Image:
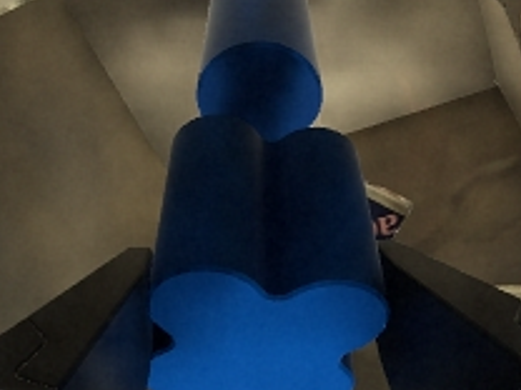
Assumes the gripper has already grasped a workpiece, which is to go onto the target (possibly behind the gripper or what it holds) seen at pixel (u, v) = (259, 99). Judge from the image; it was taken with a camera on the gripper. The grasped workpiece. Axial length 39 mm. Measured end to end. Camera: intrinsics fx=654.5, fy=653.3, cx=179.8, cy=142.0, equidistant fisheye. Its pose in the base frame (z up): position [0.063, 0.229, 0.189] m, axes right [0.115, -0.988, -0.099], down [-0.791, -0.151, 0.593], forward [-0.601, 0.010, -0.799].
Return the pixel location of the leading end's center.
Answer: (257, 194)
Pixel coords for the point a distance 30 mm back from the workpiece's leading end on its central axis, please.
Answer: (258, 308)
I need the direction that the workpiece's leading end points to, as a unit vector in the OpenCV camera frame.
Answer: [0.09, -0.58, 0.81]
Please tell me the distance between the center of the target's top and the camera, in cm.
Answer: 14.9 cm
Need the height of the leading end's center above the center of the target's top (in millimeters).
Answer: 26.0 mm
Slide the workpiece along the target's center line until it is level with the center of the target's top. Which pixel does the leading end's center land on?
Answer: (258, 121)
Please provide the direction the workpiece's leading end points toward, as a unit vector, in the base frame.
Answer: [-0.02, 0.01, -1.00]
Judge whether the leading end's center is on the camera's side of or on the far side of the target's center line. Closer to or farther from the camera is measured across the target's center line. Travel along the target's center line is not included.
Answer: far side
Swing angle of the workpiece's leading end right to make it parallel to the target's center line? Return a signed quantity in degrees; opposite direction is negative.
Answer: 1
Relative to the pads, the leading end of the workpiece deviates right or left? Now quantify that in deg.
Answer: right, 4 degrees
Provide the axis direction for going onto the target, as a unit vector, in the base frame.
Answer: [0.00, 0.00, -1.00]
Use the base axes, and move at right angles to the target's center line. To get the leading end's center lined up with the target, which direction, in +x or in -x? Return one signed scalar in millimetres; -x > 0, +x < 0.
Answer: -5.9
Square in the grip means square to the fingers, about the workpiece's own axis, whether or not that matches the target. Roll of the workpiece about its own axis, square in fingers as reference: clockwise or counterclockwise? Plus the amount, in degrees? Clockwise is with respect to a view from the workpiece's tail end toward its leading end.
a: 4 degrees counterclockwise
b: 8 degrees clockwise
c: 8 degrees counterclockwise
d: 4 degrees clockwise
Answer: b
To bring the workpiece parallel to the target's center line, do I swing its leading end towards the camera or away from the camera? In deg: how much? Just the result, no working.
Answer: towards, 1 degree
